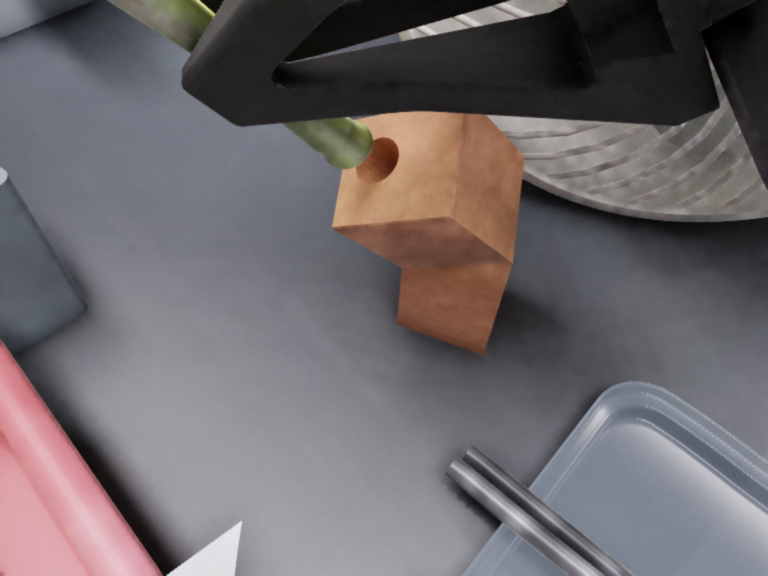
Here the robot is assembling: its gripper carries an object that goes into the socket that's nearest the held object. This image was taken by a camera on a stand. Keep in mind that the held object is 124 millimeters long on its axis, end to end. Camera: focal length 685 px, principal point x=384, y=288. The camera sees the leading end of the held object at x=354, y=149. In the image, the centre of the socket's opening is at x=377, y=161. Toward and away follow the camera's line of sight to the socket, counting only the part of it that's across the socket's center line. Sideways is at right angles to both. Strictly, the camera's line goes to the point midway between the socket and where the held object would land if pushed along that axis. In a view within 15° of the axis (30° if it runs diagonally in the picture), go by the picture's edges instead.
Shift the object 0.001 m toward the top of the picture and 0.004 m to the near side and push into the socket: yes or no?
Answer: No. That move goes the wrong way. Shift the object 0.001 m toward the top of the picture and 0.004 m to the far side. Then push it straight in.
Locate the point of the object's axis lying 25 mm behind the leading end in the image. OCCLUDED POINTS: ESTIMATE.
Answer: x=276, y=89
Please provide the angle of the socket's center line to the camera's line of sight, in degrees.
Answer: 45
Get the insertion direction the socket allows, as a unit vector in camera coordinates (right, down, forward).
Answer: [0.57, 0.28, 0.77]
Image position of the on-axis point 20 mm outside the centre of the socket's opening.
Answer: x=321, y=119
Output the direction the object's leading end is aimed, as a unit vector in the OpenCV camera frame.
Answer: [0.54, 0.28, 0.80]
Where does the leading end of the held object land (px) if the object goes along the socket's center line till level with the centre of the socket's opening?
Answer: x=385, y=172
